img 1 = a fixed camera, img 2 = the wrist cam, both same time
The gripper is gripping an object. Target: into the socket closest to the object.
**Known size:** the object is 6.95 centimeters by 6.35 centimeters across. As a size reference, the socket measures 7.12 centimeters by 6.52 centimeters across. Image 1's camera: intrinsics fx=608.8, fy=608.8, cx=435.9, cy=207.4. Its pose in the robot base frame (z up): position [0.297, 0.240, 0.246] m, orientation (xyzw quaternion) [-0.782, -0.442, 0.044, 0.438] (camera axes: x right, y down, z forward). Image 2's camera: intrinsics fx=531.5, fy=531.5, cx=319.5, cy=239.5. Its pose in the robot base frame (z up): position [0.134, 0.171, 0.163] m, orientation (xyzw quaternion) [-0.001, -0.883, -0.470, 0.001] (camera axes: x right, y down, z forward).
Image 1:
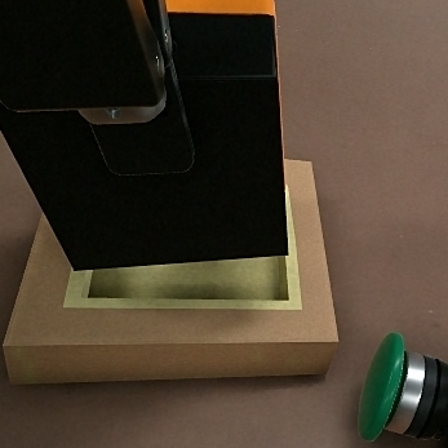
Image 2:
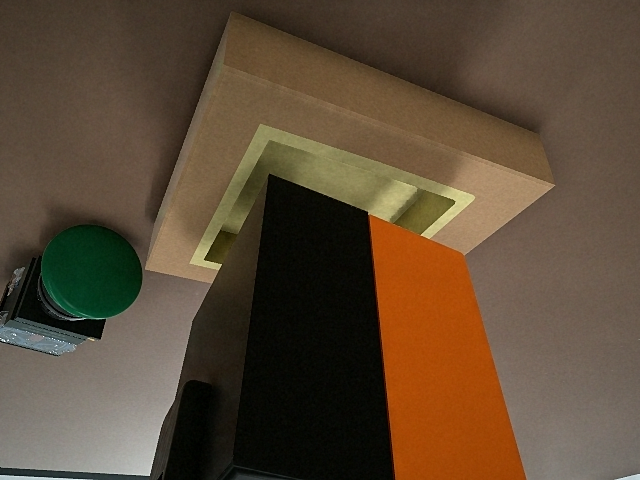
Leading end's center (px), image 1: (190, 195)
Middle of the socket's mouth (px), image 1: (194, 235)
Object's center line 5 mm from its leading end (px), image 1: (188, 186)
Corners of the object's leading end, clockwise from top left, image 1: (101, 140), (281, 135), (288, 256), (74, 272)
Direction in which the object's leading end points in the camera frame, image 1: [-0.15, 0.65, 0.75]
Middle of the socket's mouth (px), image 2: (320, 232)
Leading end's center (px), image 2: (319, 285)
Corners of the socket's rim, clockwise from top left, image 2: (269, 138), (459, 200), (354, 294), (203, 260)
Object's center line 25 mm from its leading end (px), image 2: (319, 350)
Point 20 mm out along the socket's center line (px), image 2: (321, 282)
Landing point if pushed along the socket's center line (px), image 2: (319, 227)
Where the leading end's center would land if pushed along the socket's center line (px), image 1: (186, 238)

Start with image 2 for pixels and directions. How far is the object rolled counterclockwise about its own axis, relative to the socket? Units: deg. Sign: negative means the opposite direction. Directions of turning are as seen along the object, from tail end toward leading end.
-1

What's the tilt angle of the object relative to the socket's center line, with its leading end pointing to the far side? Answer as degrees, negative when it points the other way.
+13

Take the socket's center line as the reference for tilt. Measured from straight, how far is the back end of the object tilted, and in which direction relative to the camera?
13°, toward the camera

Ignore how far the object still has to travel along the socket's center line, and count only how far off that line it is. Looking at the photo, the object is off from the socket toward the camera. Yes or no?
Yes

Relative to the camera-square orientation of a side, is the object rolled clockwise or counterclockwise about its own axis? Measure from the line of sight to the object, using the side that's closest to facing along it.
Clockwise

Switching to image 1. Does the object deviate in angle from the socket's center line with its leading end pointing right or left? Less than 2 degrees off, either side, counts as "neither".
Right

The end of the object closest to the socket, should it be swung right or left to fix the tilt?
It should be swung left.
